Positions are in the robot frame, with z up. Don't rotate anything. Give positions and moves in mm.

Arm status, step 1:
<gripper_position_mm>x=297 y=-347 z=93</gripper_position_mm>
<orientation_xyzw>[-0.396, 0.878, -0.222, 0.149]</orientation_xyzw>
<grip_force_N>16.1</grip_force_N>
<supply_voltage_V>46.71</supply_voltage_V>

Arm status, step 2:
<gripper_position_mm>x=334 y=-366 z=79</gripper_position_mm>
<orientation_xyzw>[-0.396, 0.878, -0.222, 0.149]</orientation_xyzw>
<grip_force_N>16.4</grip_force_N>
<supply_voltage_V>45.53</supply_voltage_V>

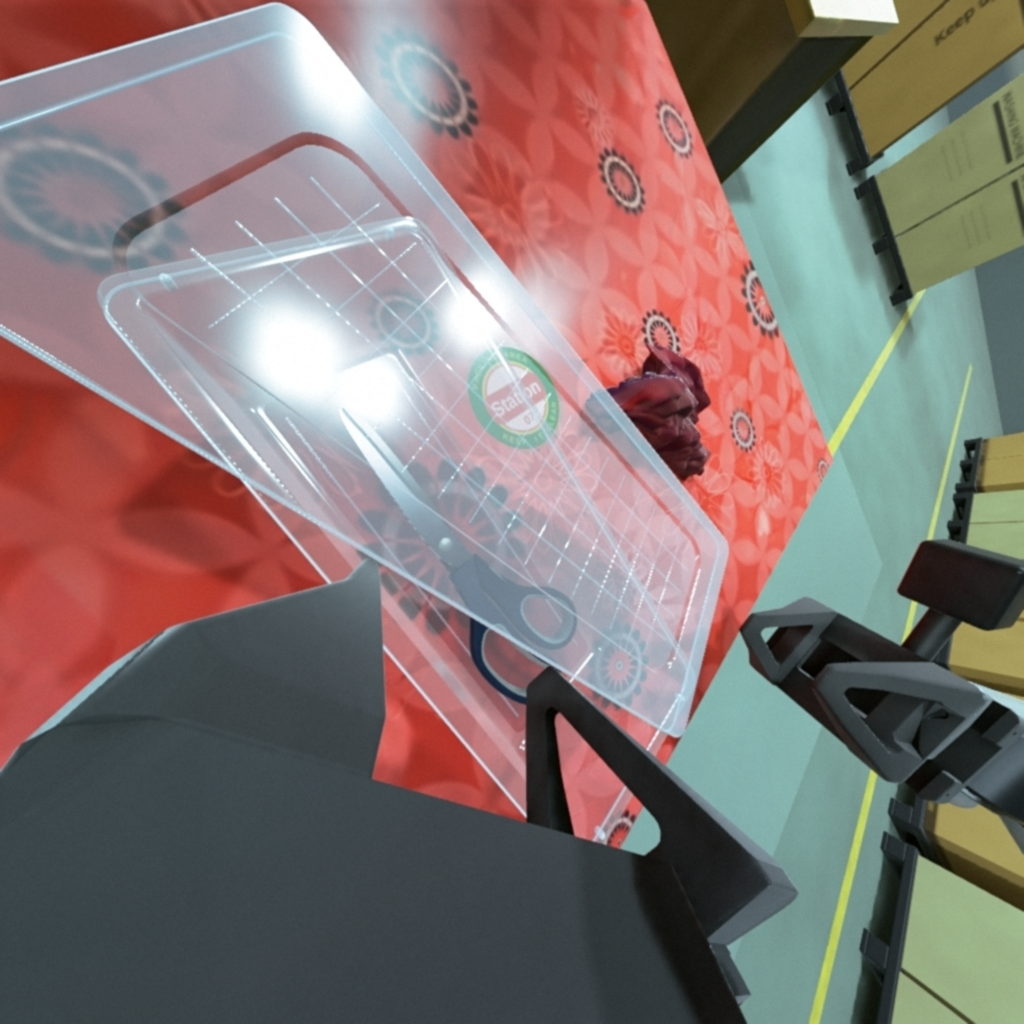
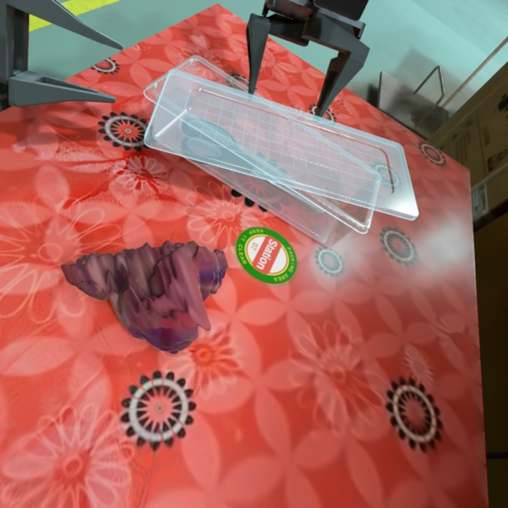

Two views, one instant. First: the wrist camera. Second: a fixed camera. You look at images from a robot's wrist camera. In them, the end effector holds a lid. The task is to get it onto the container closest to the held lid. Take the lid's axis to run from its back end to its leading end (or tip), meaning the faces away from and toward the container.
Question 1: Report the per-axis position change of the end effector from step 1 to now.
x=37 y=-19 z=-14

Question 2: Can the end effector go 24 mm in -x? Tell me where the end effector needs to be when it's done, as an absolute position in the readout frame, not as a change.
x=310 y=-366 z=79

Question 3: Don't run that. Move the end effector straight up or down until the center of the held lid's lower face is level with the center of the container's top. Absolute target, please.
x=334 y=-366 z=64
